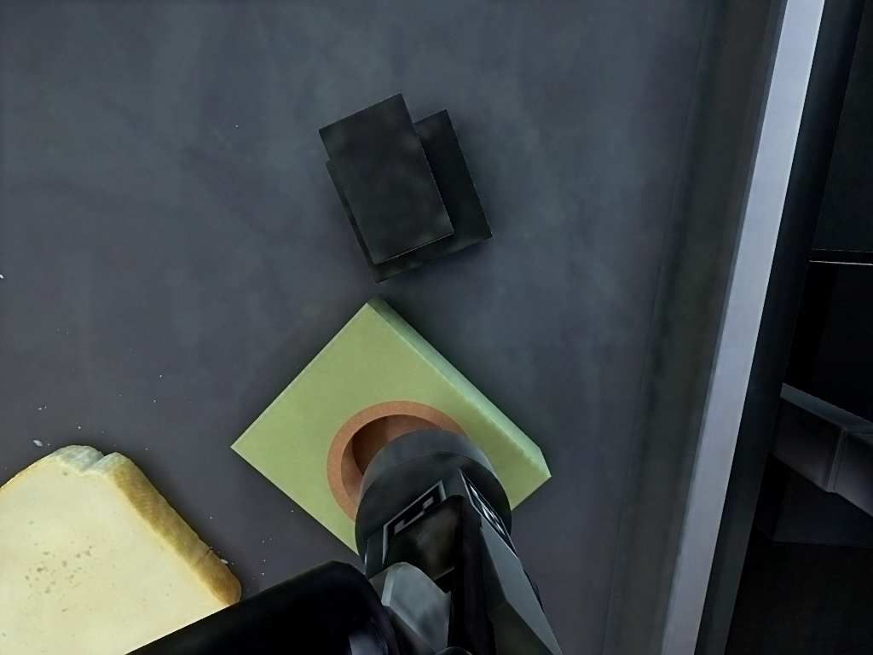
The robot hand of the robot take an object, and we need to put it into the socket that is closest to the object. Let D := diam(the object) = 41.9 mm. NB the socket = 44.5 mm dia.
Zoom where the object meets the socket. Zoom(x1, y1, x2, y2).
zoom(290, 245, 700, 655)
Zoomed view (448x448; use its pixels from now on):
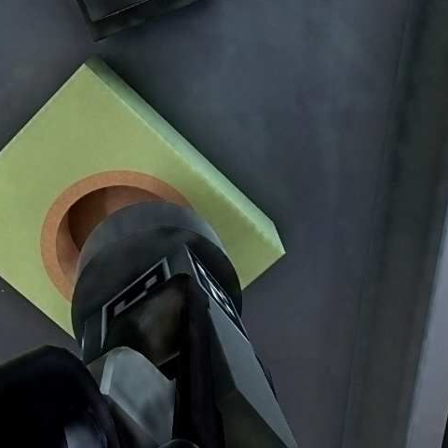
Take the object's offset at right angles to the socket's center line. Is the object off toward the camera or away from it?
toward
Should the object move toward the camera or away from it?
away
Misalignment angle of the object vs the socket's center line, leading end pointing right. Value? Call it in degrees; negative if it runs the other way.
-7
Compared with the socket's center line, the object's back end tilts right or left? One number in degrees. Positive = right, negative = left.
+7
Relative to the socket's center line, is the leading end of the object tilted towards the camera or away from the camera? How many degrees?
away, 7 deg
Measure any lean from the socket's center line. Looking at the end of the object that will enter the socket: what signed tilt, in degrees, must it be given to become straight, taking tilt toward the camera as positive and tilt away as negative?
7°
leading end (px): (151, 272)
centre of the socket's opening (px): (122, 248)
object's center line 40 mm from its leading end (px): (169, 370)
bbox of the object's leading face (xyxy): [76, 200, 224, 342]
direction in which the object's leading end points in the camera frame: [-0.11, -0.10, 0.99]
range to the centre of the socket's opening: 16.5 cm
